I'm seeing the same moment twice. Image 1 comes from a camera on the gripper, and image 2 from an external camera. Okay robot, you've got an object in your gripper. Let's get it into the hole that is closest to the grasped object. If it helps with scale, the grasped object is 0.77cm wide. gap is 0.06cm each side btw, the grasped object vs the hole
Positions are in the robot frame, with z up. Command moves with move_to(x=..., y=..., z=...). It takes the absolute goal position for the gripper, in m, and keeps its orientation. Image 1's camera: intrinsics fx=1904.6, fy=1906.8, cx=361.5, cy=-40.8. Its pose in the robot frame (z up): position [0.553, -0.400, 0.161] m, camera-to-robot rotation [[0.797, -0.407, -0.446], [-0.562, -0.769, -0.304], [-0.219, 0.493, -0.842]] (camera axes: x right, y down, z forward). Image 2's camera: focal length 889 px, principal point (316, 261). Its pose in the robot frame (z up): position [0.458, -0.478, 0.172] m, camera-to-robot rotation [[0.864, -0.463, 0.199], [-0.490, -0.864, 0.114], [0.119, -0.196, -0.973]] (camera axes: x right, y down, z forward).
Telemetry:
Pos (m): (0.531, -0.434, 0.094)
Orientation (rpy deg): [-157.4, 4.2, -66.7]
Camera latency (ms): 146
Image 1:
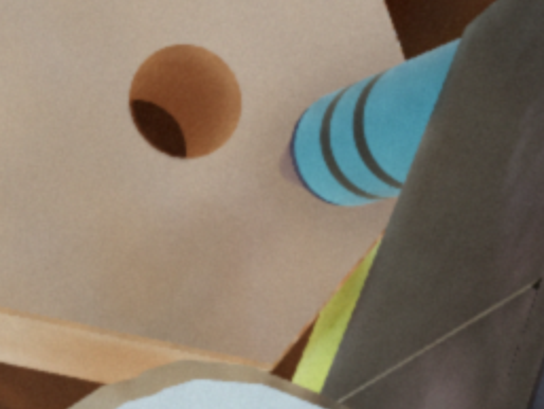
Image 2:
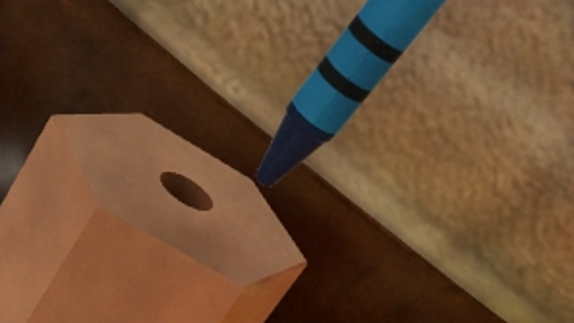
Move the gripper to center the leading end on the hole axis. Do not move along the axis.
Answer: move_to(x=0.529, y=-0.426, z=0.092)

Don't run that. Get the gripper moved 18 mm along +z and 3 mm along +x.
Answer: move_to(x=0.534, y=-0.434, z=0.112)
